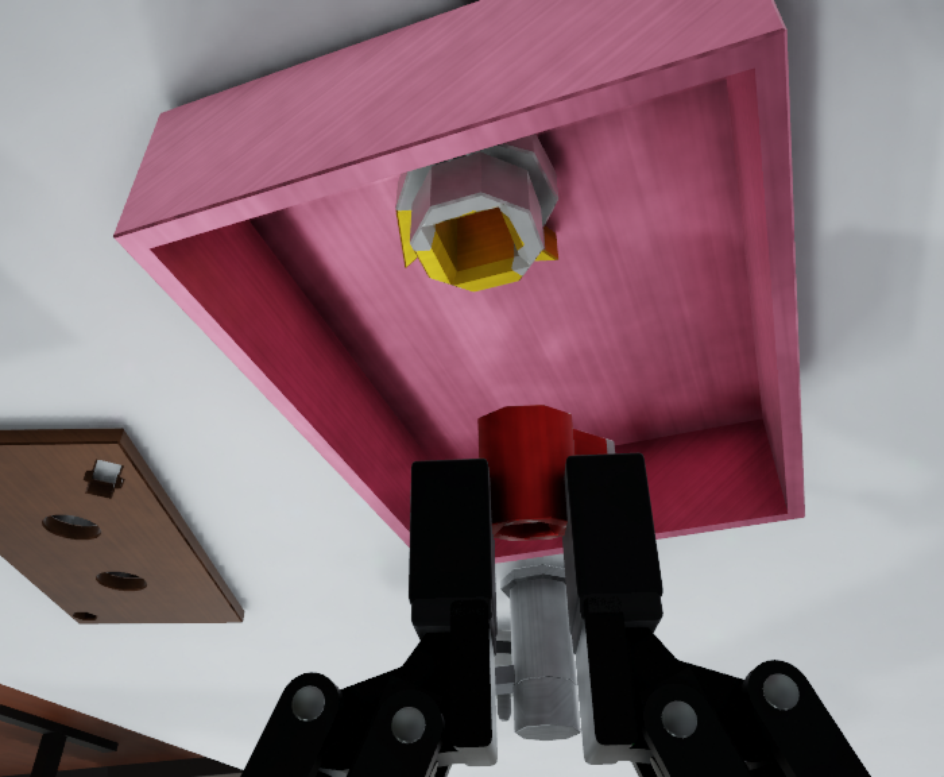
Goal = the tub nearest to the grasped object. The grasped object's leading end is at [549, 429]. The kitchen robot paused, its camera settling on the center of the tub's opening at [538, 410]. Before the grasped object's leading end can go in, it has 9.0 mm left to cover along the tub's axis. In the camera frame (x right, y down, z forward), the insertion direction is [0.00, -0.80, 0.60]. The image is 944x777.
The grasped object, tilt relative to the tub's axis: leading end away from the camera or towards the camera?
Towards
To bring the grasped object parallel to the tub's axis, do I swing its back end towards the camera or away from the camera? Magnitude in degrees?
Towards, 14°
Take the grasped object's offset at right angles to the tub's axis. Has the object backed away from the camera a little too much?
No
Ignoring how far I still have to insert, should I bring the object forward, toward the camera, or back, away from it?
I should bring it back.
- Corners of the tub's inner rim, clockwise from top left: [146, 247], [757, 64], [789, 513], [439, 566]
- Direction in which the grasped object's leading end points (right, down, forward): [-0.02, -0.92, 0.39]
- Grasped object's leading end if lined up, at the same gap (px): [542, 461]
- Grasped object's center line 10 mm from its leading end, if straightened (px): [554, 494]
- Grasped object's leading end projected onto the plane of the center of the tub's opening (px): [545, 376]
